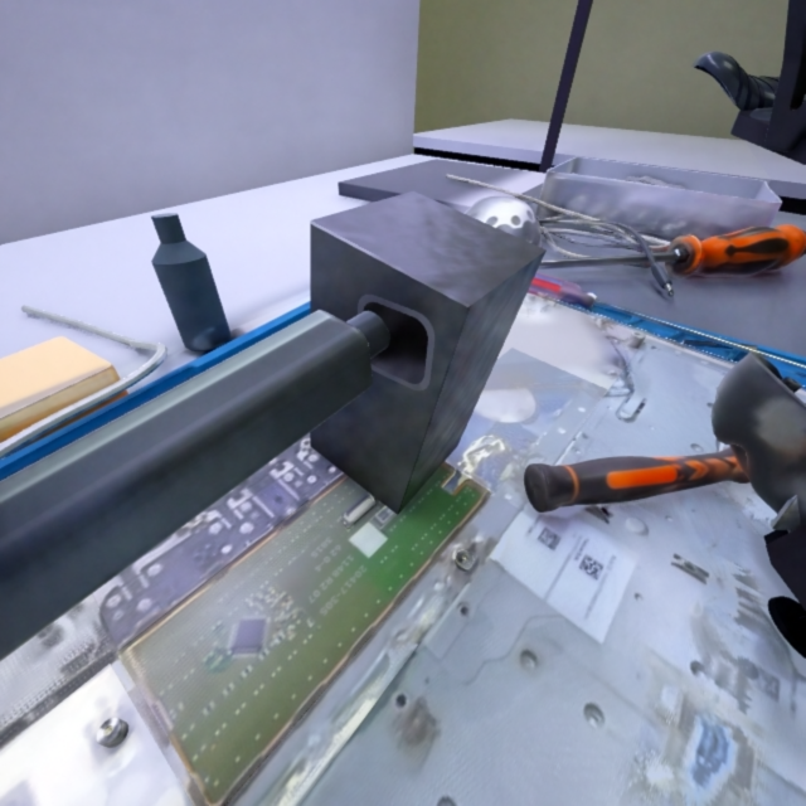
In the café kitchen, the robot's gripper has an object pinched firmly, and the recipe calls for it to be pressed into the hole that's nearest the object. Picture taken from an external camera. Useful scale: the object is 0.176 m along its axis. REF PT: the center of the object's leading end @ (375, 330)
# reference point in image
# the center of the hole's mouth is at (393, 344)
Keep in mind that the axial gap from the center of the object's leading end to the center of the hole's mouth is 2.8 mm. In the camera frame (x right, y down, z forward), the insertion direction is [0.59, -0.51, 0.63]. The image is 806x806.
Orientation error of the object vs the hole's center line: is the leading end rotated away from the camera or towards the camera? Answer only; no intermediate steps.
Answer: towards
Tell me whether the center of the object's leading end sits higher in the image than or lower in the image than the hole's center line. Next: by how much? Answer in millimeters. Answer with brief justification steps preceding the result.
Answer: Leading end at (375, 330), hole at (393, 344)
Gap along the axis ≈ 2.8 mm
Pushed straight in, it lands at (382, 325)
Its miss has a component of 21.5 px up in the image
Scale that way ≈ 4.29 px/mm
Offset = 21.5 / 4.29 = 5.0 mm
Final answer: higher, 5.0 mm
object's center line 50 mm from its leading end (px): (161, 466)
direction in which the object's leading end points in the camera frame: [0.66, -0.54, 0.52]
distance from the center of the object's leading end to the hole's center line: 5.0 mm
